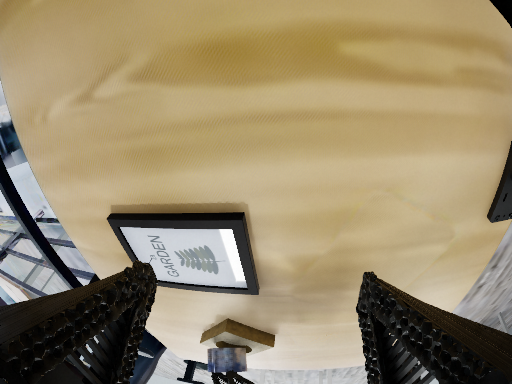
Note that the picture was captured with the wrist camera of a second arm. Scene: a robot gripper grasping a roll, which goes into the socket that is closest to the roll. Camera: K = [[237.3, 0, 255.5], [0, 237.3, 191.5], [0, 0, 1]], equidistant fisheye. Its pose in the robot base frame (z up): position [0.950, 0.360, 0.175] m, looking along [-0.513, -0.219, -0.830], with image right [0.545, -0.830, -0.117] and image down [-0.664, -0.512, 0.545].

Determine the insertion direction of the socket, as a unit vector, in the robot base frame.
[0.00, 0.00, -1.00]

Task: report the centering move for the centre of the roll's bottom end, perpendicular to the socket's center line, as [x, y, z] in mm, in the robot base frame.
[-13.4, -22.5, 0.0]

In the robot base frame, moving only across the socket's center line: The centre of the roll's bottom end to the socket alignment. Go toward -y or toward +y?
-y

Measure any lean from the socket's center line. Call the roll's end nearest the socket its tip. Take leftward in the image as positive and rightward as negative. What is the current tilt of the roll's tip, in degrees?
13°

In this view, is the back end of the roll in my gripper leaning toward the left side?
No

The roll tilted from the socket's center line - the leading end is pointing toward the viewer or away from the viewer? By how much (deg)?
13 degrees toward

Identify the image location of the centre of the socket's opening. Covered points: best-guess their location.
[233, 347]

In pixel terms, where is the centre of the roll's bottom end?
[226, 349]

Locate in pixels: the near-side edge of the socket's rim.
[234, 342]

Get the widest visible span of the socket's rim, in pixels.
37

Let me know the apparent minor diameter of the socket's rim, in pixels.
11

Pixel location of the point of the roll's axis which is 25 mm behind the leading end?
[227, 359]

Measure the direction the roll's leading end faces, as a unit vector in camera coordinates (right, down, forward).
[-0.08, -0.74, 0.67]

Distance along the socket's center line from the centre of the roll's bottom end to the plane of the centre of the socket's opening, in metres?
Hard to tell from this far: about 0.0000 to 0.0590 m. A closer look would help.

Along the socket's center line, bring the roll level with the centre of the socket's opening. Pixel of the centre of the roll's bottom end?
[227, 343]

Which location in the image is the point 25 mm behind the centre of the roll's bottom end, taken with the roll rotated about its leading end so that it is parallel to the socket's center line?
[224, 359]

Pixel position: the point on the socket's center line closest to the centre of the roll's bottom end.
[232, 353]
